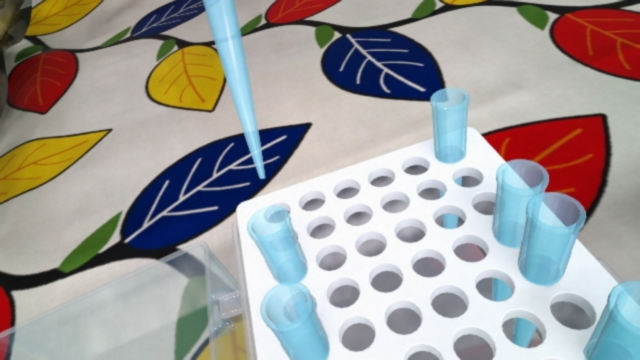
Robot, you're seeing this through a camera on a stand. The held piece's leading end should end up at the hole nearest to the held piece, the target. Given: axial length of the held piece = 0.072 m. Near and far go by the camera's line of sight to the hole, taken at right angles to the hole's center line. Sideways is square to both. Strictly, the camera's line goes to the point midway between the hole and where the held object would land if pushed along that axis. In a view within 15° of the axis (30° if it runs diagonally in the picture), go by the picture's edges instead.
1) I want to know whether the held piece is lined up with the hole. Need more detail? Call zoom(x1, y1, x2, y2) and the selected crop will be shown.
zoom(150, 70, 390, 310)
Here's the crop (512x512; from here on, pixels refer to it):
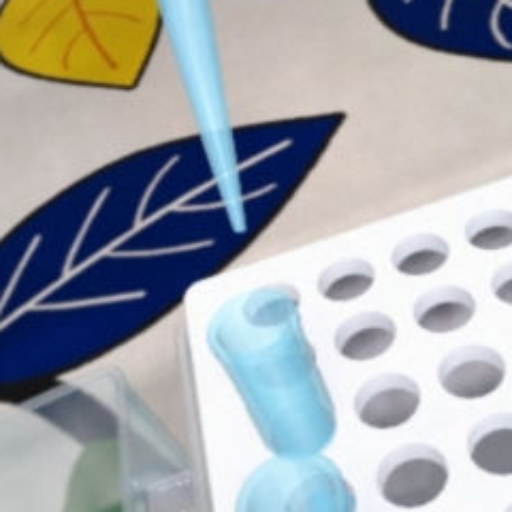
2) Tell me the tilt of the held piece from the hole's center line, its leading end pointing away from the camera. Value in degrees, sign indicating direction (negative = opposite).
-20
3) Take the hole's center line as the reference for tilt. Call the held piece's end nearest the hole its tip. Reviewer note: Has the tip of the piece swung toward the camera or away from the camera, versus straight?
The tip has swung 20° toward the camera.
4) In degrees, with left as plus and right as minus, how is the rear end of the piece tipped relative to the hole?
-9°
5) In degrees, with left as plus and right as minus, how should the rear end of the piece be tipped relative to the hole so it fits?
+9°
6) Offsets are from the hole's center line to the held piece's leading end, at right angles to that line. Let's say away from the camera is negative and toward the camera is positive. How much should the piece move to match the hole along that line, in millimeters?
+1.6 mm
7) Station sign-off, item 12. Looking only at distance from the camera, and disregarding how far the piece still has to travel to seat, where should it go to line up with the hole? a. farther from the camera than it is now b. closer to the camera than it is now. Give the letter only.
b
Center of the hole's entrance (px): (271, 302)
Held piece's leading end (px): (240, 230)
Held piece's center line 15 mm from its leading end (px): (211, 116)
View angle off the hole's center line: 44°
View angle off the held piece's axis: 70°
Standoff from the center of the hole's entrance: 12.6 mm
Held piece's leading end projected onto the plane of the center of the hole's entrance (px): (268, 294)
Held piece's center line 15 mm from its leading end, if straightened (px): (200, 138)
